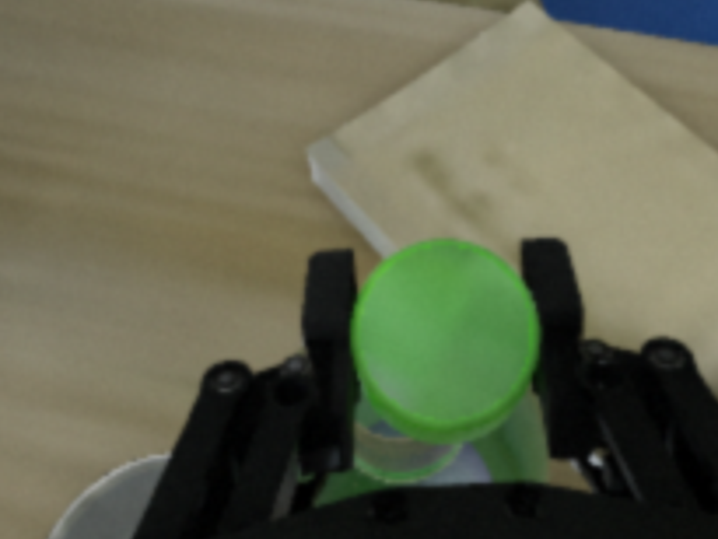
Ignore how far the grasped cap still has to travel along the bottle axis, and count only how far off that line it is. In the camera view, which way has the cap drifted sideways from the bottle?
To the right
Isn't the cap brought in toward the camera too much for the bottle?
No
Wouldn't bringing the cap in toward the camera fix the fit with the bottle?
Yes
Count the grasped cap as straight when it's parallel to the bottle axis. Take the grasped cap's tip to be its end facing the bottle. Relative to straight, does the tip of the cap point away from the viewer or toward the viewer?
away
